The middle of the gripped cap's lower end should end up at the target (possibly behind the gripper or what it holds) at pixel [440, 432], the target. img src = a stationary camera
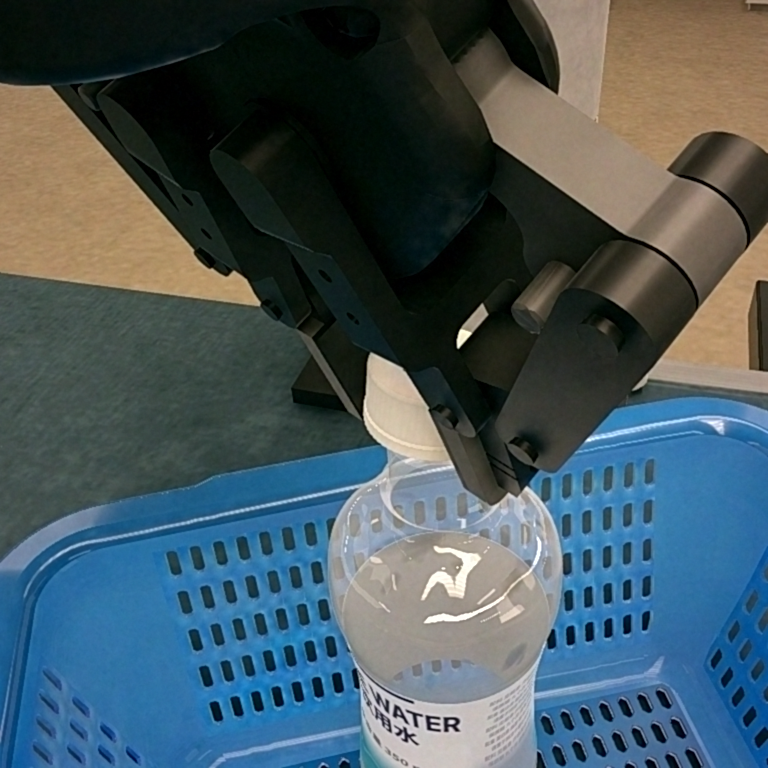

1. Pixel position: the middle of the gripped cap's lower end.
(432, 415)
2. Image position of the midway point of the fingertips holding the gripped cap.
(442, 413)
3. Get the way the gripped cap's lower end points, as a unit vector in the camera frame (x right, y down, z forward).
[-0.02, 0.80, 0.60]
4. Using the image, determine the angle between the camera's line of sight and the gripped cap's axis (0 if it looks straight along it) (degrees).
51
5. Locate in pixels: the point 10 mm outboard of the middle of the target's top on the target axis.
(440, 399)
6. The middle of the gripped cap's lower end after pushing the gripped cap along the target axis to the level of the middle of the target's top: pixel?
(433, 438)
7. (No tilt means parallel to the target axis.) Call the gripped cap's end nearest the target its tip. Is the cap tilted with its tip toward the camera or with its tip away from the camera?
It's tilted 2° with its tip toward the camera.
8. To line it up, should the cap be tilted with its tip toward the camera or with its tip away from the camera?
Tilt it 2° with its tip away from the camera.
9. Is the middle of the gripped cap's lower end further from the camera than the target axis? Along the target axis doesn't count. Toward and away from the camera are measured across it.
no
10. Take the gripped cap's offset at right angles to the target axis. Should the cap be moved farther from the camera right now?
Yes
